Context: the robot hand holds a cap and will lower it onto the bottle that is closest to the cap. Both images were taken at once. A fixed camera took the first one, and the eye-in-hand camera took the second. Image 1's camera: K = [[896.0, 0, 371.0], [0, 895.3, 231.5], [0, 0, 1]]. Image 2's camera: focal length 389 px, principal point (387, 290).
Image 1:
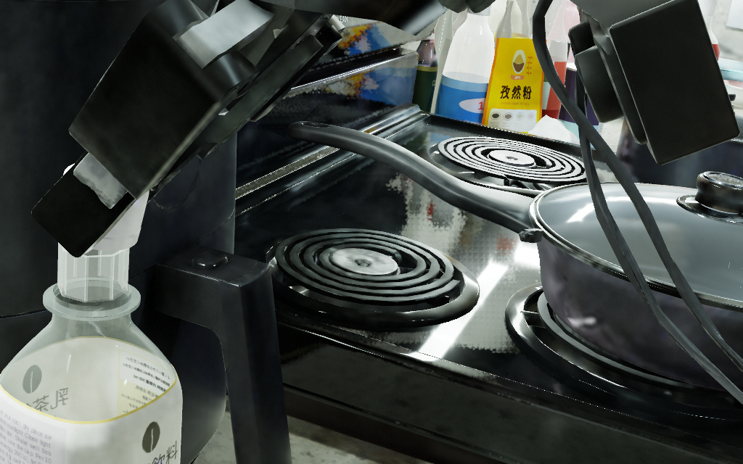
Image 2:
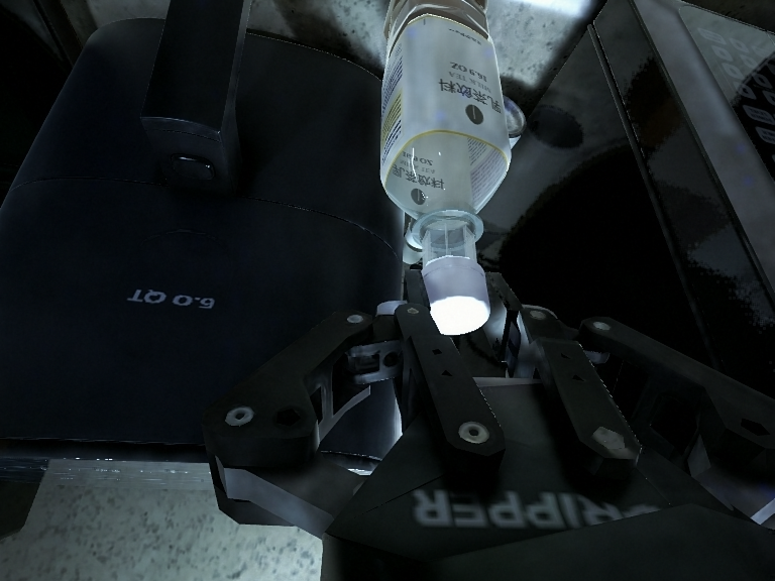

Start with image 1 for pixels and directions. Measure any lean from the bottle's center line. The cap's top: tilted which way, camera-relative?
Toward the camera.

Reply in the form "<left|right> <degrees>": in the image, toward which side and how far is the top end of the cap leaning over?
right 11

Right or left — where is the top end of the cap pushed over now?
It is pushed over to the right.
